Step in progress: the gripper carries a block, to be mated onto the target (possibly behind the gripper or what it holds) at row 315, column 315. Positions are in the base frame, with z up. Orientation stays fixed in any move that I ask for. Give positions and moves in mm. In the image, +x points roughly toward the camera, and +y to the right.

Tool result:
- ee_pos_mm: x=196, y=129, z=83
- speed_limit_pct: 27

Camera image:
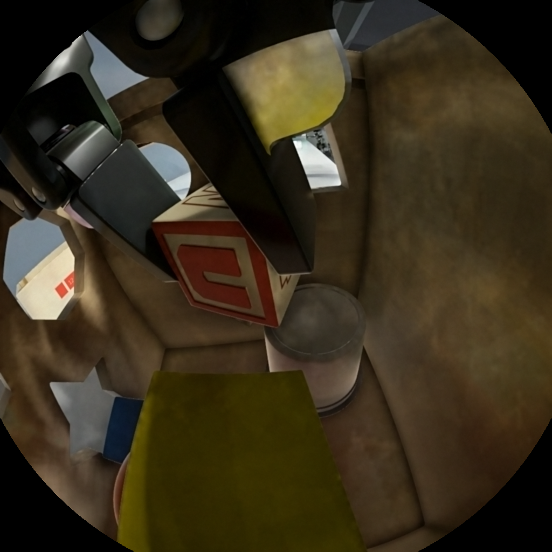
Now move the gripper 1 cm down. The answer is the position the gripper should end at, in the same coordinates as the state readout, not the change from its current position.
x=196, y=129, z=73
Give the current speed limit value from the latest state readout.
27%
